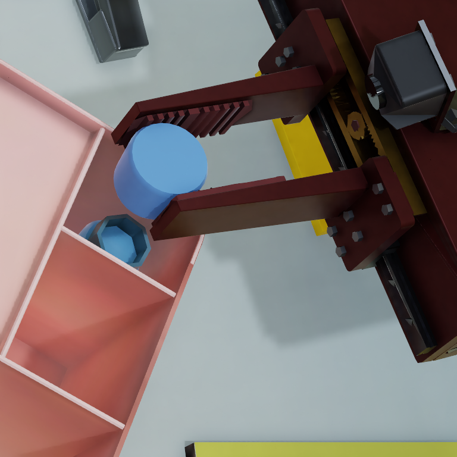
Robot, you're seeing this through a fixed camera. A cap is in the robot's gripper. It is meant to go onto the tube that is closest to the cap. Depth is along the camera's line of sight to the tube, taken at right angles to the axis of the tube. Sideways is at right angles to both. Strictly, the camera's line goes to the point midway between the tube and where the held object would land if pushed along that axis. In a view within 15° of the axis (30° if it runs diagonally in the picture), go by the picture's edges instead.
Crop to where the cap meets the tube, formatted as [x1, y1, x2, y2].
[30, 90, 220, 280]
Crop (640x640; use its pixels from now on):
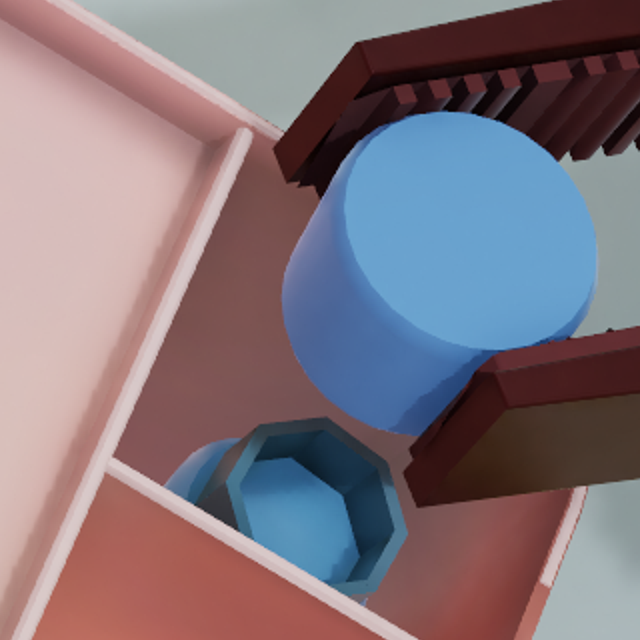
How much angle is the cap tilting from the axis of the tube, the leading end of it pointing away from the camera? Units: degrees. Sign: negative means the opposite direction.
+2
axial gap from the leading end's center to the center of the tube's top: 26.9 mm
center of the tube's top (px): (317, 507)
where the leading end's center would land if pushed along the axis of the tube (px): (282, 421)
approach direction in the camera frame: [-0.48, 0.34, 0.81]
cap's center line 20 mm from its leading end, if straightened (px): (491, 252)
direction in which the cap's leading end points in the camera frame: [-0.37, 0.43, 0.82]
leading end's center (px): (398, 327)
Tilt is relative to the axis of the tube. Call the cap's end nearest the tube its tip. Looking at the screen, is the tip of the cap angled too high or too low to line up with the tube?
Too low
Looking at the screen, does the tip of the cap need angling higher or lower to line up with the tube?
Higher
